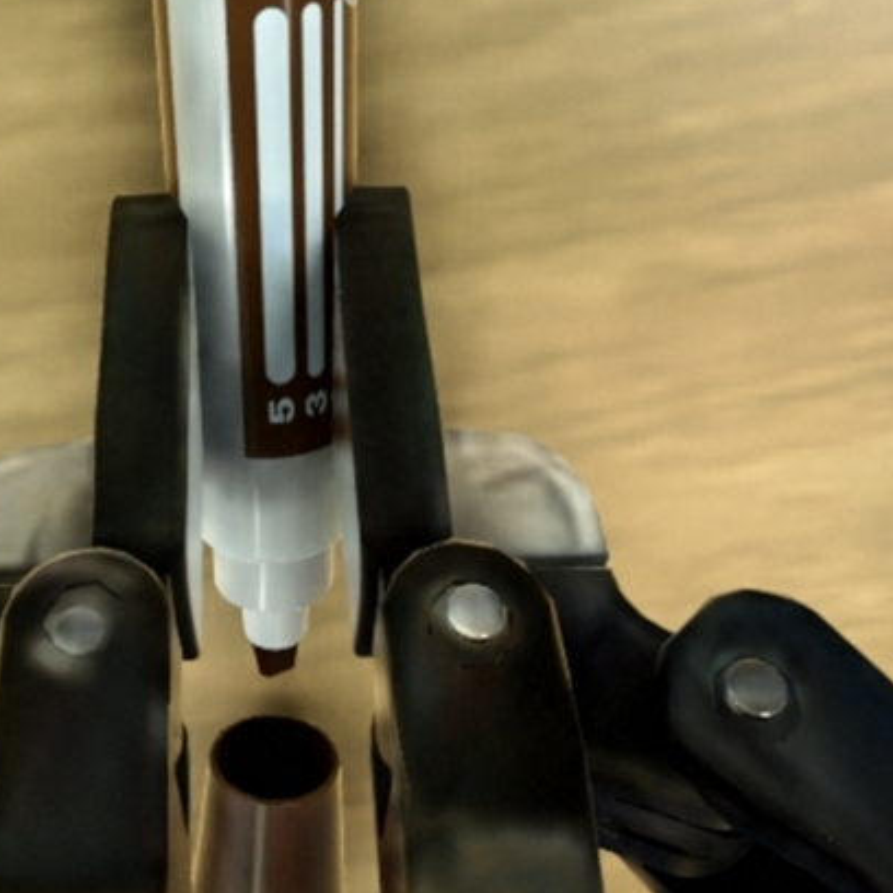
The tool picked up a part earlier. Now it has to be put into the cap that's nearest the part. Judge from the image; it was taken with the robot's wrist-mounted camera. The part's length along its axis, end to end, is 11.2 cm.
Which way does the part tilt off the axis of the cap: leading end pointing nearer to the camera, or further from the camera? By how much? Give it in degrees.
2° further
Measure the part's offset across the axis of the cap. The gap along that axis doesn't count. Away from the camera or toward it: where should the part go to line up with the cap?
Away from it
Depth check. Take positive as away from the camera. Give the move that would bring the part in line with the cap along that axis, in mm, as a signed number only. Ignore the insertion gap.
+4.1
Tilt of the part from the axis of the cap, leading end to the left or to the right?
right
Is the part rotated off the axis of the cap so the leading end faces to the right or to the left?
right
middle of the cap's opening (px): (274, 756)
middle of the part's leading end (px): (280, 675)
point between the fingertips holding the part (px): (263, 261)
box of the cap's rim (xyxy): [214, 716, 334, 799]
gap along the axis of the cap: 14.7 mm
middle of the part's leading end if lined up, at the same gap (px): (279, 652)
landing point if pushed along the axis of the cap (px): (275, 781)
